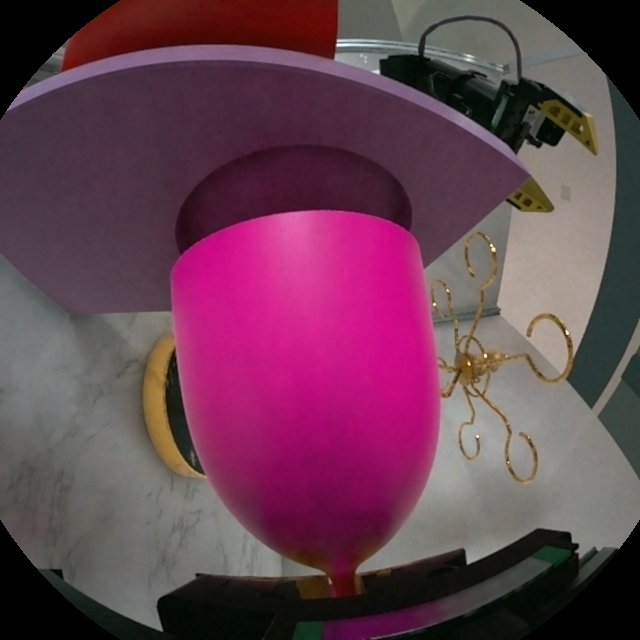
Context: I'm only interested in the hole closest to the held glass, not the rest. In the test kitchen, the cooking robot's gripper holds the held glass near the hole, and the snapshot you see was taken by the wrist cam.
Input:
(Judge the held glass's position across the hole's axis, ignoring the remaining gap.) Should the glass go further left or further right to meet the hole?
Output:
right
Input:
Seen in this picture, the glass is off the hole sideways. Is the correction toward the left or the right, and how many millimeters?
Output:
Toward the right, 1.0 mm
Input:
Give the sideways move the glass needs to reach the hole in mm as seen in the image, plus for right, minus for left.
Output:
+1.0 mm
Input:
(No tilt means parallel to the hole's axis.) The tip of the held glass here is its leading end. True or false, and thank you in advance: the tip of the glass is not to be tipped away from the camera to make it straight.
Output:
False
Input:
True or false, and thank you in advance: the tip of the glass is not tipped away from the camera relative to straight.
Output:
True
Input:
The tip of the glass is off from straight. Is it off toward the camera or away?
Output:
toward
